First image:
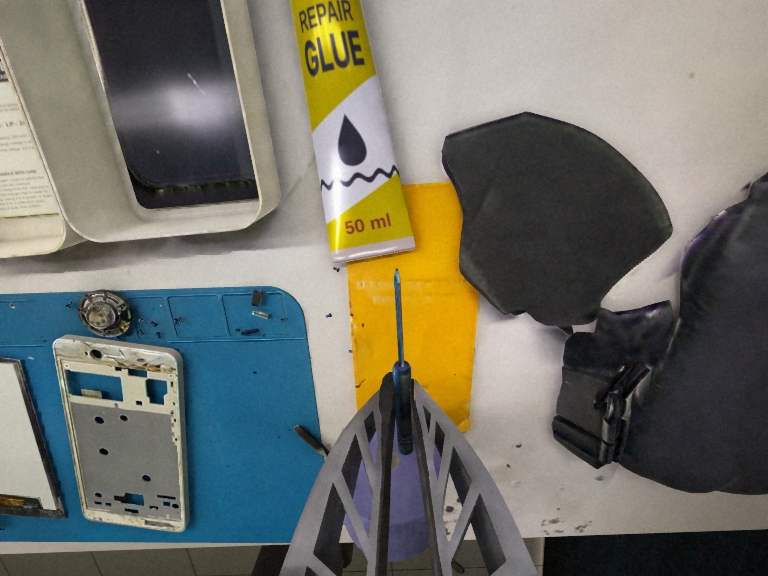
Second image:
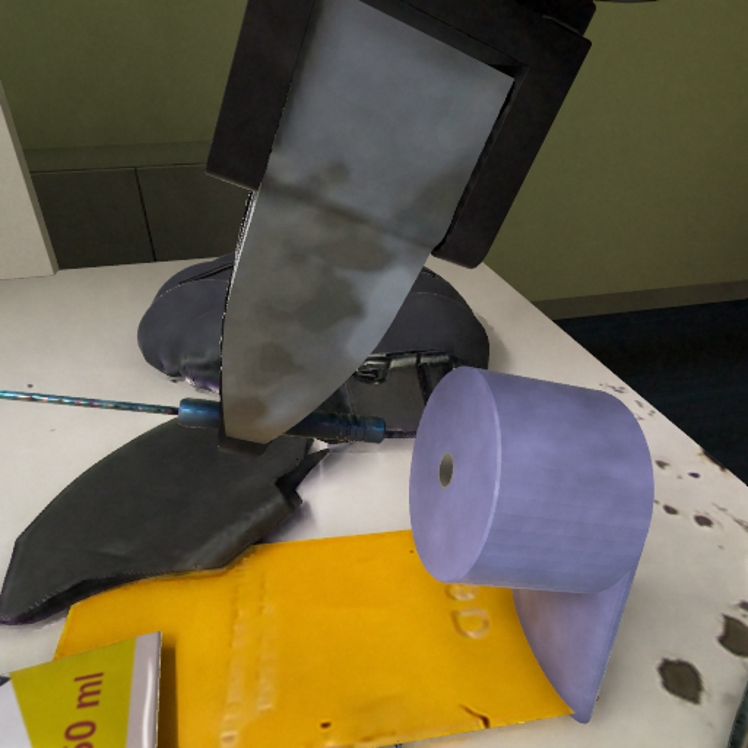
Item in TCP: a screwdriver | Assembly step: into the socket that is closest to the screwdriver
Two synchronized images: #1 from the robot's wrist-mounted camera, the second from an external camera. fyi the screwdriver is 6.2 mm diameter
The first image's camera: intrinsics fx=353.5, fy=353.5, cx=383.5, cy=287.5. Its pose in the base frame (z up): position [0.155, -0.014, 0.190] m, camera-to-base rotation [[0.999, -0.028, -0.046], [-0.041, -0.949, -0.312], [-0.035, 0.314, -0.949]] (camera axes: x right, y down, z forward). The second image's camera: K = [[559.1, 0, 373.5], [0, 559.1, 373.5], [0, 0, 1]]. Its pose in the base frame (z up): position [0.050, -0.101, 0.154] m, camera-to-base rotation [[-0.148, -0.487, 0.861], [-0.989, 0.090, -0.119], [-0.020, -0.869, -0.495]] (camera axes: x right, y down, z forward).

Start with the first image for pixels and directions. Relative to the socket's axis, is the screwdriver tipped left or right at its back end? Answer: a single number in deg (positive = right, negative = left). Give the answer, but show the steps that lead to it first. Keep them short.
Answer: Leading end at [405, 448]
50 mm back along its center line: [400, 353]
If it were straight, that would be at [403, 358]
The difference has a component of 2.1 px left
At about 3.18 px/mm, that's 2.1 / 3.18 = 0.7 mm
Its back end leans asin(0.7 / 50) = 1° that way, so its leading end points right
=> -1

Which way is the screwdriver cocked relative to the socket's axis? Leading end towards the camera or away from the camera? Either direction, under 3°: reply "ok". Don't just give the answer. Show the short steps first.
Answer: If it were straight, the screwdriver would be seen about 31° from end-on
It's seen about 33° from end-on
Its back end leans 33 - 31 = 2° away from the camera, so its leading end points towards the camera
=> ok

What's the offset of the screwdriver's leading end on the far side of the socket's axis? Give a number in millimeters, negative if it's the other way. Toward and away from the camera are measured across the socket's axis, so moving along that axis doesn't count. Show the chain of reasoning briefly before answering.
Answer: The first image: leading end at [405, 448], socket at [389, 460]
The second image: leading end at [382, 430], socket at [445, 470]
Let g be the gap along the axis, d the offset away from the first image's camera, and s the offset to the right in the first image
s ≈ 6.8 mm
In the first image it looks 3.7 mm out along the axis: 0.49 g + 0.87 d - 0.04 s = 3.7
In the second image it looks 15.4 mm out along the axis: 0.92 g + 0.22 d + 0.33 s = 15.4
Solving: g = 15.3 mm, d = -4.0 mm
=> -4.0
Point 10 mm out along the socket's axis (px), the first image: [388, 447]
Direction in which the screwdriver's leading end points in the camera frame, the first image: [0.06, 0.84, 0.53]
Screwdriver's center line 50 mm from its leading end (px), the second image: [154, 409]
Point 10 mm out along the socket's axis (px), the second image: [405, 465]
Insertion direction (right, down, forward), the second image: [0.95, 0.16, 0.26]
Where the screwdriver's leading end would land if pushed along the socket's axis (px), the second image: [443, 439]
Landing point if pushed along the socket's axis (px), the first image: [406, 469]

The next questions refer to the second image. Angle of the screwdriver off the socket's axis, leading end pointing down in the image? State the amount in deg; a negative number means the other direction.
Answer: -3

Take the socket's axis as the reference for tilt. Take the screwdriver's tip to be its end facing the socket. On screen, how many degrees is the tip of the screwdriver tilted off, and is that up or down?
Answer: 3°, up
